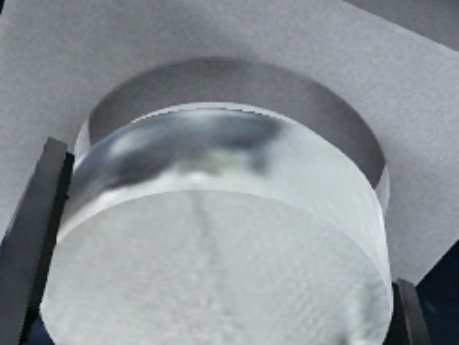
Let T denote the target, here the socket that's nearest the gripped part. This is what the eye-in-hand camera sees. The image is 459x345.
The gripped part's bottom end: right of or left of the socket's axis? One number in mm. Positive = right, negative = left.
-1.2

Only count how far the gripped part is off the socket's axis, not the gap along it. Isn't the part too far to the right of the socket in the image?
No

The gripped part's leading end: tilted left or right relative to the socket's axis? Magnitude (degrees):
Left, 3°

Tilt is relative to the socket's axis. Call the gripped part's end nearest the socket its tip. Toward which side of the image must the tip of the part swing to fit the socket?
Right

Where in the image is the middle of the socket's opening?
(228, 191)

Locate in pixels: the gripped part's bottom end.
(218, 214)

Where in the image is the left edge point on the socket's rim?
(72, 166)

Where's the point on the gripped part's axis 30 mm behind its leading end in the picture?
(210, 319)

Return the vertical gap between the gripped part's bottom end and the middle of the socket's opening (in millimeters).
8.1 mm

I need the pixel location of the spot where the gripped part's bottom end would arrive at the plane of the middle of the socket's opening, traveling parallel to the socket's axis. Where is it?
(222, 190)

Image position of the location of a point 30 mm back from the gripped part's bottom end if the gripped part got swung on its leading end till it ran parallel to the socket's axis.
(201, 317)

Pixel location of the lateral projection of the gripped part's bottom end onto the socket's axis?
(224, 215)
